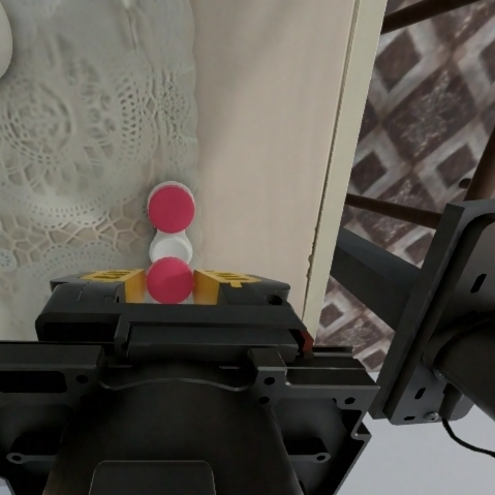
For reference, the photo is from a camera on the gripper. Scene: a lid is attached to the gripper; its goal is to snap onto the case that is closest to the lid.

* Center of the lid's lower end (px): x=169, y=278
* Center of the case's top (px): x=170, y=256
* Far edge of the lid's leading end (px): x=170, y=300
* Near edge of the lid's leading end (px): x=169, y=256
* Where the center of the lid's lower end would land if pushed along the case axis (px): x=169, y=263

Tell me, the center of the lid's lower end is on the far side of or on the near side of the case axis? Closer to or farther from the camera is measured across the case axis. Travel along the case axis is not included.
Far side

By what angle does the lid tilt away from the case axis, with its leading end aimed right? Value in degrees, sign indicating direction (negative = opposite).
-1
